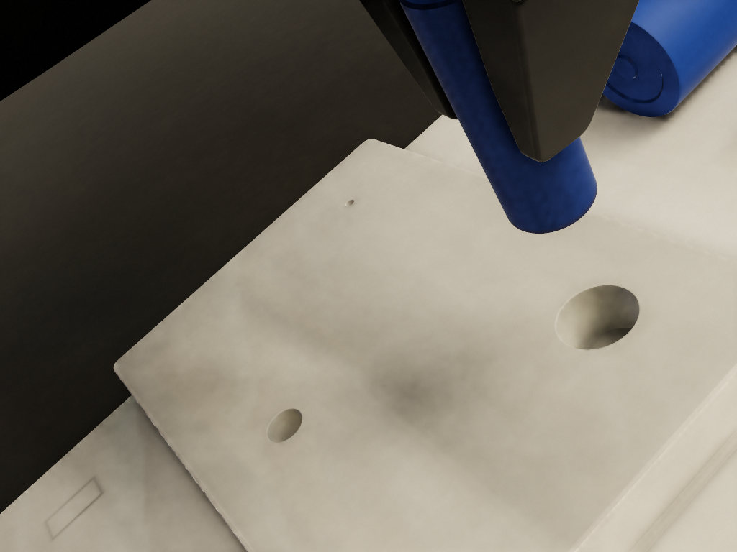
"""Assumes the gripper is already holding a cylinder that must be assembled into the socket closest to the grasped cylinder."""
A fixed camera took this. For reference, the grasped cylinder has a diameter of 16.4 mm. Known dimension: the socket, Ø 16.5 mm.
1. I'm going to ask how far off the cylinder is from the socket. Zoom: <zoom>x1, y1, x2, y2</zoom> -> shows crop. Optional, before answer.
<zoom>437, 140, 737, 440</zoom>
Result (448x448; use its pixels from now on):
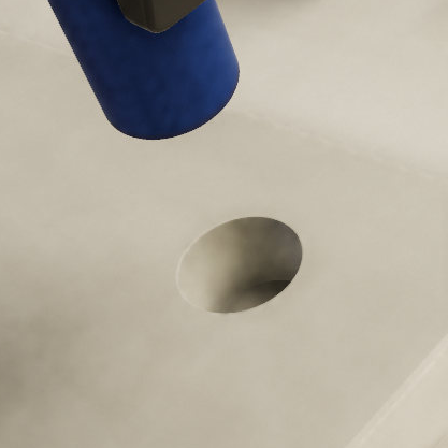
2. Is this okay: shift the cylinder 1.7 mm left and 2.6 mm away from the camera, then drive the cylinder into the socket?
Not yet. Tilt the cylinder's back end 9 degrees away from the camera, pivoting on its lower end. Then make that move, and push it straight in.
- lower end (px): [170, 87]
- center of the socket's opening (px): [238, 263]
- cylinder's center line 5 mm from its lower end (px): [158, 59]
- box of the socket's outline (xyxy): [177, 217, 300, 311]
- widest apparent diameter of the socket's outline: 128 px
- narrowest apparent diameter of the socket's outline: 87 px
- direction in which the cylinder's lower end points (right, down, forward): [0.43, 0.58, 0.69]
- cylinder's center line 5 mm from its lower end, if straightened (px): [155, 55]
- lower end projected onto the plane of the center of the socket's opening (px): [255, 270]
